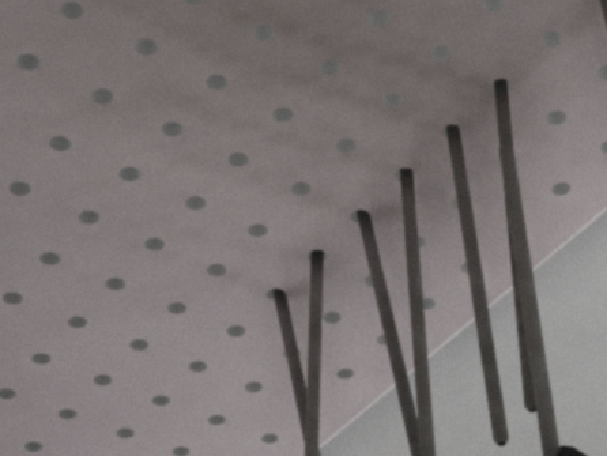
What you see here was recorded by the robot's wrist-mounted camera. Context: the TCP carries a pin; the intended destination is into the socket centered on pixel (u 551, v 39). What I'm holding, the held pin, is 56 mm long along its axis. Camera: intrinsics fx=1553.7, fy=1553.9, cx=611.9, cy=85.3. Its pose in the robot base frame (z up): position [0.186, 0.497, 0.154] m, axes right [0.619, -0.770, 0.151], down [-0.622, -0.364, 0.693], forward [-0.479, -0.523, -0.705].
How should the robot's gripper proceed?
Tilt the pin's rear end 3 degrees to the far side, pivoting on its leading end. Move the pin 7.5 mm right and 1.8 mm to the far side. Then guide it straight in.

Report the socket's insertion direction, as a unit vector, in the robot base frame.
[0.00, 0.00, -1.00]

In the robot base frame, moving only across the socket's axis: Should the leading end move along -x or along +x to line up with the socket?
+x

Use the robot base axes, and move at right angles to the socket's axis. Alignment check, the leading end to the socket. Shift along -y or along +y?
-y

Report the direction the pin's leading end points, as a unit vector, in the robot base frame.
[-0.05, -0.04, -1.00]

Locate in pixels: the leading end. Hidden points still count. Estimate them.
(505, 146)

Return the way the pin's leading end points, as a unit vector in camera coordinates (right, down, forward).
[-0.15, -0.65, 0.75]

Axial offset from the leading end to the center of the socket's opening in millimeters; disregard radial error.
18.5 mm

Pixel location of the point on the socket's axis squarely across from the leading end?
(571, 146)

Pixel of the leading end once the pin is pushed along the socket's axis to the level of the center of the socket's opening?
(490, 38)

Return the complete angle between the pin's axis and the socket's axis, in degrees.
4 degrees
